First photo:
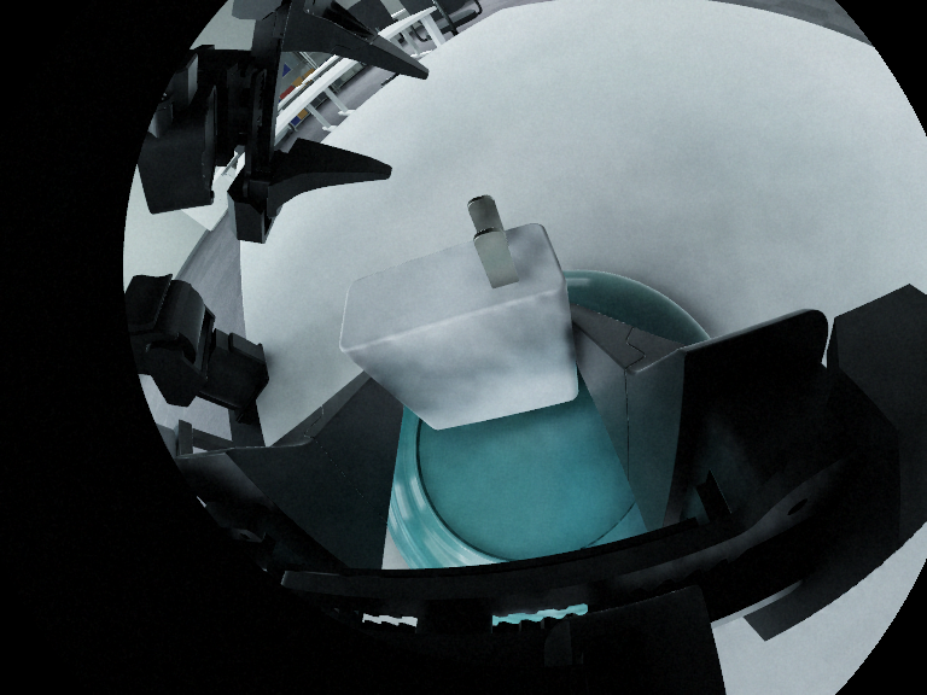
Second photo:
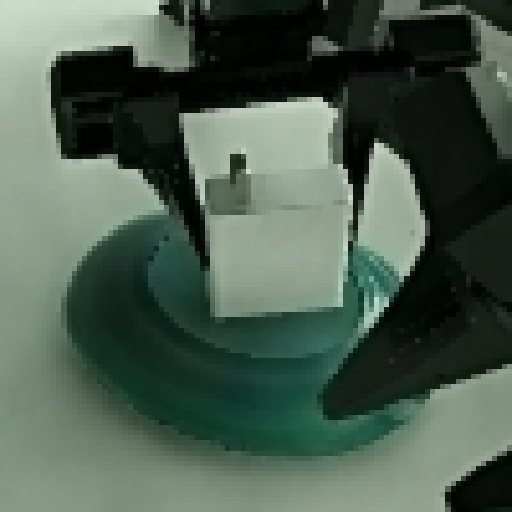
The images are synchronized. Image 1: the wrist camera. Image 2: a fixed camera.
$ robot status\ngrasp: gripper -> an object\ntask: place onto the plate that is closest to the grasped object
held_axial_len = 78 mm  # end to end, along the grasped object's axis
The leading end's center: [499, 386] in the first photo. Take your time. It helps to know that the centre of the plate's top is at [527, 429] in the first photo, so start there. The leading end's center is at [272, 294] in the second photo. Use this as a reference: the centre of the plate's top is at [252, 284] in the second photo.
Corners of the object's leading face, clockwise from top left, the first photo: [428, 375], [564, 341], [580, 398], [431, 432]
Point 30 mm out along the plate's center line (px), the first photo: [496, 410]
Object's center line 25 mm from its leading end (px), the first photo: [481, 355]
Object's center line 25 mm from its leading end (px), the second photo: [274, 254]
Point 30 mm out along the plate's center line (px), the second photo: [264, 234]
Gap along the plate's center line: 9.2 mm
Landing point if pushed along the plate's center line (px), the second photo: [268, 309]
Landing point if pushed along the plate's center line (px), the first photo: [507, 393]

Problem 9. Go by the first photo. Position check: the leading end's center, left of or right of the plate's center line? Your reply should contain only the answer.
Left

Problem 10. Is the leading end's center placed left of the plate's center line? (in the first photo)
Yes

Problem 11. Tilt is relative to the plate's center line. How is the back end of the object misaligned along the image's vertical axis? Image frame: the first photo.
Tilted up

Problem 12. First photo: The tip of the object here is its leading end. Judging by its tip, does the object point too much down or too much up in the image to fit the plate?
down

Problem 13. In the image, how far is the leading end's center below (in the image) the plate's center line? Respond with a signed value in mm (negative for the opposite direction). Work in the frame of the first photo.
-16.4

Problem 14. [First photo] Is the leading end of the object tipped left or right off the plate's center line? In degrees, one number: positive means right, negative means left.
-10

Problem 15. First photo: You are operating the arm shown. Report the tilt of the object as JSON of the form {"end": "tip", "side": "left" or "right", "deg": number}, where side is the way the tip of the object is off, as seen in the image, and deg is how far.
{"end": "tip", "side": "left", "deg": 10}
